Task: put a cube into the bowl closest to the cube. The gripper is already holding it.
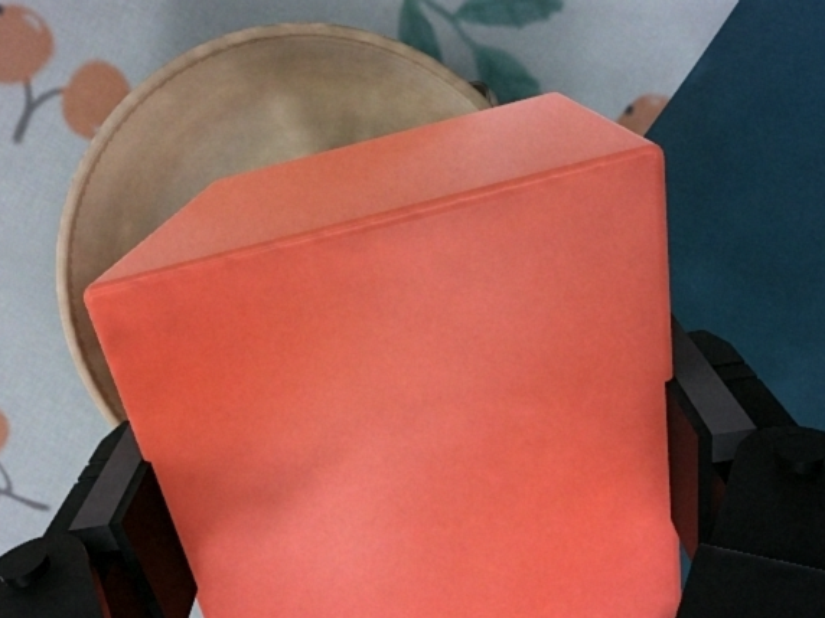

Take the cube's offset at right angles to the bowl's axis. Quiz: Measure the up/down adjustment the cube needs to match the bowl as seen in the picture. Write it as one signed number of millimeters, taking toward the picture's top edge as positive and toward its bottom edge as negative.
+1 mm

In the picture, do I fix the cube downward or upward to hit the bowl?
Fix it upward in the picture.

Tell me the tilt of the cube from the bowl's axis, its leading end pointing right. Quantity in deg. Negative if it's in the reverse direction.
0

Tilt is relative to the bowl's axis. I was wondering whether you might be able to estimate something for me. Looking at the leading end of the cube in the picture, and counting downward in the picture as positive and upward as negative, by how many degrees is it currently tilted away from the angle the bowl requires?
-11°

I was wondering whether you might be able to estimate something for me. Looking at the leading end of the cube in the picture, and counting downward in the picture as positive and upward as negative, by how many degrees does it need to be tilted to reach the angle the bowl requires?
+11°

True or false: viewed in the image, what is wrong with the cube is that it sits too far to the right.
True

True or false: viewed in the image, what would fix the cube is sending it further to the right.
False
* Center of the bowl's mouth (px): (312, 296)
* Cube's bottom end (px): (414, 306)
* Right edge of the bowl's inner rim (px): (557, 295)
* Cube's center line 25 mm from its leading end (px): (414, 354)
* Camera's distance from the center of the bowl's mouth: 17.5 cm

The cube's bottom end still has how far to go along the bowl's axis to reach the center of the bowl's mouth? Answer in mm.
Unclear from nearly end-on: roughly 2 to 20 mm. A side view would settle it.
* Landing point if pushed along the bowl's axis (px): (414, 299)
